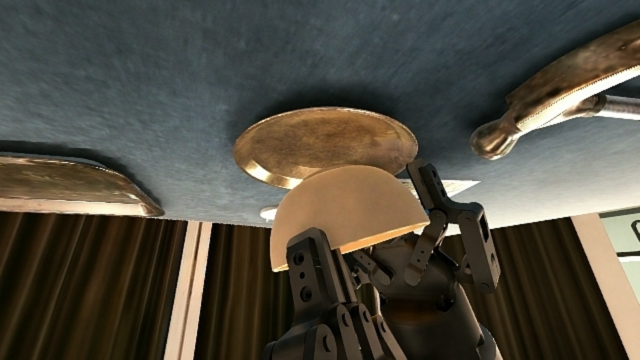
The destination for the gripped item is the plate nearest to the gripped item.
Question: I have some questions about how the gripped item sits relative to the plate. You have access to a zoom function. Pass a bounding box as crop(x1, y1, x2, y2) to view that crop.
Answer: crop(130, 0, 450, 320)
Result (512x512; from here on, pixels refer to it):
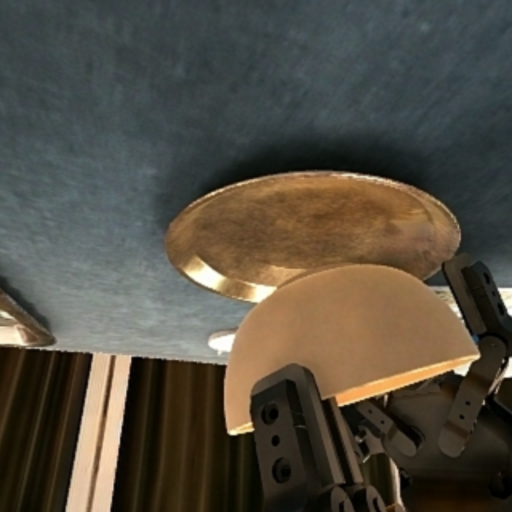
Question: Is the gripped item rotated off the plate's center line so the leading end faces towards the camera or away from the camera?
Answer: Towards
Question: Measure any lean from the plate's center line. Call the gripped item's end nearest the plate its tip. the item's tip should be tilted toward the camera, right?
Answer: no
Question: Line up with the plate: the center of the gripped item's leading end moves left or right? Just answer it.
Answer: Left
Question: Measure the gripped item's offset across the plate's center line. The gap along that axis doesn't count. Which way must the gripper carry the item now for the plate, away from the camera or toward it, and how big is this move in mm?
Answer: Toward the camera, 8.9 mm.
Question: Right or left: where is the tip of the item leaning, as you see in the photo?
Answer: left
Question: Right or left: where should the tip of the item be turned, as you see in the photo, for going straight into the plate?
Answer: right
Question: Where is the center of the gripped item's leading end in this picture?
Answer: (318, 285)
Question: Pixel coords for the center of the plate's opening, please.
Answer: (313, 261)
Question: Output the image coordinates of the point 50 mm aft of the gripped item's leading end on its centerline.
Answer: (349, 382)
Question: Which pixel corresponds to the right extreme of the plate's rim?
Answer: (447, 256)
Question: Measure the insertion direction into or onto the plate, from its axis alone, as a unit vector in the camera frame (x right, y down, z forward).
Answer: [-0.02, -0.93, 0.37]
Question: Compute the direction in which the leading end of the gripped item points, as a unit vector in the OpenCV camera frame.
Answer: [-0.28, -0.90, 0.33]
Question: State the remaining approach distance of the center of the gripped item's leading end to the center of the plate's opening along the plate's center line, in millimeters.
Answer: 9.3 mm
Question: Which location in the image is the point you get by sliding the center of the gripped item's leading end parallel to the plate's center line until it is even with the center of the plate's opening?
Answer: (317, 269)
